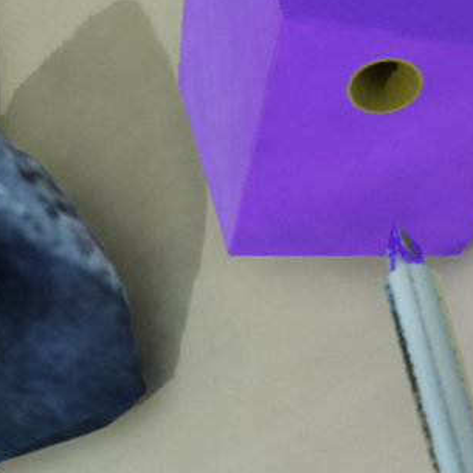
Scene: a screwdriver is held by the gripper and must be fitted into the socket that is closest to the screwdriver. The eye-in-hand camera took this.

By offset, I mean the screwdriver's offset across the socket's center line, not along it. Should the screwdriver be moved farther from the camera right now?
No
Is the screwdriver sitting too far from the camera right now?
Yes
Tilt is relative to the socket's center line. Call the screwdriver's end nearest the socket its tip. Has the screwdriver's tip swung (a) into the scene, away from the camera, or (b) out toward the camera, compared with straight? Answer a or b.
a
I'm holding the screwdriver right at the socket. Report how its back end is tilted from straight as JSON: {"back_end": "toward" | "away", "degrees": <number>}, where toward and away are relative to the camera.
{"back_end": "toward", "degrees": 18.5}
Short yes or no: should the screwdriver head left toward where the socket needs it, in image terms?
No
